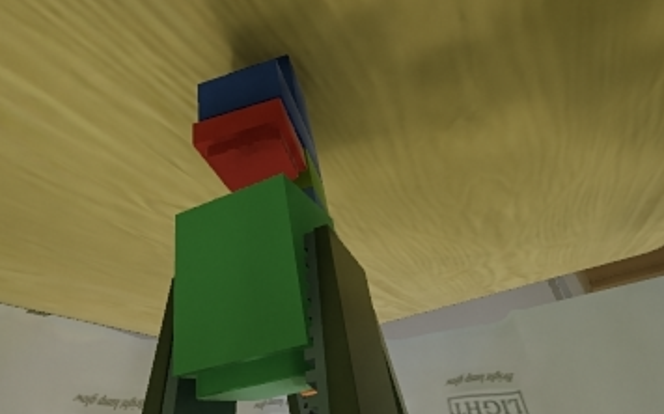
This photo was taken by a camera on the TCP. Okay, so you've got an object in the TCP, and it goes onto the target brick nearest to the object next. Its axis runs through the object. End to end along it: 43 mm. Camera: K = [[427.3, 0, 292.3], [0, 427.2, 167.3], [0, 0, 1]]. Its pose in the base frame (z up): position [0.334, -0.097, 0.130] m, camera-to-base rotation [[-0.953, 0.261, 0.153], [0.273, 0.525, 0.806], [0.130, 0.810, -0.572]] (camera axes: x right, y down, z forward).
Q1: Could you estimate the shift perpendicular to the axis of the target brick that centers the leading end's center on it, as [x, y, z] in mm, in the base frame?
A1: [5.3, 17.9, 0.0]
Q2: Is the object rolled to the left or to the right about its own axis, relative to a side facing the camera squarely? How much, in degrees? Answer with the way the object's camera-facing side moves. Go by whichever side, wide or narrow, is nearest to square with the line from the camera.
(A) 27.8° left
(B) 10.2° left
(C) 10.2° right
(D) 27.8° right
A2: A
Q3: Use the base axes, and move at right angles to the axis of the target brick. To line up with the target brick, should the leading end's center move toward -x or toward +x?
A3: +x
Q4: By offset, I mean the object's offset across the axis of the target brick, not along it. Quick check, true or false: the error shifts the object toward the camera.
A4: True
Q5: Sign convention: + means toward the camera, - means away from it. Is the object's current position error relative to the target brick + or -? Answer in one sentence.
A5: The error is +.
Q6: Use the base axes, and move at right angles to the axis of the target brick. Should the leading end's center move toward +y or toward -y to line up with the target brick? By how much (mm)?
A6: +y, 18 mm
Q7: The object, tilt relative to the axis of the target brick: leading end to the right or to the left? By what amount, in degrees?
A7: left, 0.2°
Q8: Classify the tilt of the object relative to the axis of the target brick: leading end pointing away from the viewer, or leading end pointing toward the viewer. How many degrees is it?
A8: toward, 2.0°
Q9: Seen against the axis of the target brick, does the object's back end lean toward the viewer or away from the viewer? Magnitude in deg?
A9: away, 2.0°
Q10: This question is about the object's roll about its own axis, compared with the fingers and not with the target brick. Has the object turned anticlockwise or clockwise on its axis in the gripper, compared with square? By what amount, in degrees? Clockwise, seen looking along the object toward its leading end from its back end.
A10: clockwise, 0.5°
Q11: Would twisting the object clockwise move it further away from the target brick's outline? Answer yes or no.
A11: No
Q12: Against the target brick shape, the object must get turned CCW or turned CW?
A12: CW
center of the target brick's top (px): (254, 169)
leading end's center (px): (259, 216)
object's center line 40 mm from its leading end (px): (275, 374)
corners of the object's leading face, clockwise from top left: (174, 214), (283, 172), (333, 218), (241, 249)
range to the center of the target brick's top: 15.1 cm
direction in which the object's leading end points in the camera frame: [-0.13, -0.83, 0.54]
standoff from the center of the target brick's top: 30 mm
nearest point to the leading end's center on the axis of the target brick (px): (262, 245)
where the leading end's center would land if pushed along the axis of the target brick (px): (251, 135)
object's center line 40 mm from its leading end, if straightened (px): (274, 373)
